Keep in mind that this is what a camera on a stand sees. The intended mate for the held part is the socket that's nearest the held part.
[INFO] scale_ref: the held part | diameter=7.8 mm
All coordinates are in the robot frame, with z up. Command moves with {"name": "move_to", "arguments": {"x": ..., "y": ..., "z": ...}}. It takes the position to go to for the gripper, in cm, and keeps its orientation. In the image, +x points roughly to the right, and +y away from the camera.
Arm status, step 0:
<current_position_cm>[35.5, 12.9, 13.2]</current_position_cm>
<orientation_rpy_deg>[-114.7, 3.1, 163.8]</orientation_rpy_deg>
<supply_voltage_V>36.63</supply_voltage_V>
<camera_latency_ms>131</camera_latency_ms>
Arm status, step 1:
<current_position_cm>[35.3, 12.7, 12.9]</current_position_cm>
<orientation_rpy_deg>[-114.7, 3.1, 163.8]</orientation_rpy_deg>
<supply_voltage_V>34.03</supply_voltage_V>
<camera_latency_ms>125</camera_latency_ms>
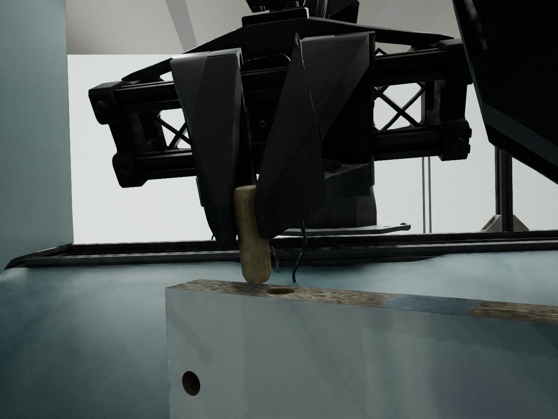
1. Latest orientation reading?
[-114.7, 3.1, 163.8]

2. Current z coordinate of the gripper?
12.9

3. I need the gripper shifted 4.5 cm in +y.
{"name": "move_to", "arguments": {"x": 35.3, "y": 17.2, "z": 12.9}}

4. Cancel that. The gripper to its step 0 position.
{"name": "move_to", "arguments": {"x": 35.5, "y": 12.9, "z": 13.2}}
